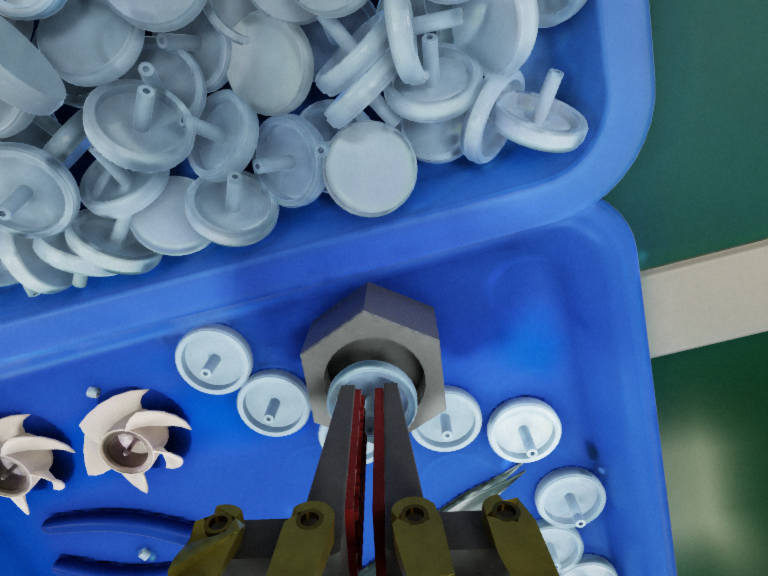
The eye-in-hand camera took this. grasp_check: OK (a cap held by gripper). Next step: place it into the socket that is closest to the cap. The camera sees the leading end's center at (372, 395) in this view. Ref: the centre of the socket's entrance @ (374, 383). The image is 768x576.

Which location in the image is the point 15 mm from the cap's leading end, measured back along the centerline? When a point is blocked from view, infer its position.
(370, 422)

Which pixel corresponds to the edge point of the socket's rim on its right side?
(425, 387)

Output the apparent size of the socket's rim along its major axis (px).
102 px

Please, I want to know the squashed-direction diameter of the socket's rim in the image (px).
88 px

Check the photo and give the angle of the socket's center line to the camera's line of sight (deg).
31°

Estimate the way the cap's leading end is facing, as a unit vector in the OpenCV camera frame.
[0.03, -0.40, 0.92]

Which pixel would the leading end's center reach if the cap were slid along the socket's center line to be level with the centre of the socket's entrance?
(373, 390)

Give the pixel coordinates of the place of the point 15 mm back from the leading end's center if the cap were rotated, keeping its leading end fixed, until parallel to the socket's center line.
(370, 420)

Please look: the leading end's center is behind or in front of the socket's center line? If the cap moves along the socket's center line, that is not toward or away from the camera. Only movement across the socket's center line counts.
behind

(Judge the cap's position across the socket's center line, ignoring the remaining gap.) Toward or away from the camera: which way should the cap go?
Toward the camera

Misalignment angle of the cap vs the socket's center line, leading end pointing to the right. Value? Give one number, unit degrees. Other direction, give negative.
0

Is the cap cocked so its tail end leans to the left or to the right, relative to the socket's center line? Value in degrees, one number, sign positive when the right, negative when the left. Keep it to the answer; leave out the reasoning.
0

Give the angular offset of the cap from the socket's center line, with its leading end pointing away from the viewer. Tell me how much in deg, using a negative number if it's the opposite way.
-3

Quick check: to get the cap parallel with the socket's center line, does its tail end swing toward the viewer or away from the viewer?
toward

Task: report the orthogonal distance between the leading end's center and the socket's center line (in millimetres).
2.9 mm

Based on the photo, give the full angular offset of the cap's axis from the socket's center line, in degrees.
3°
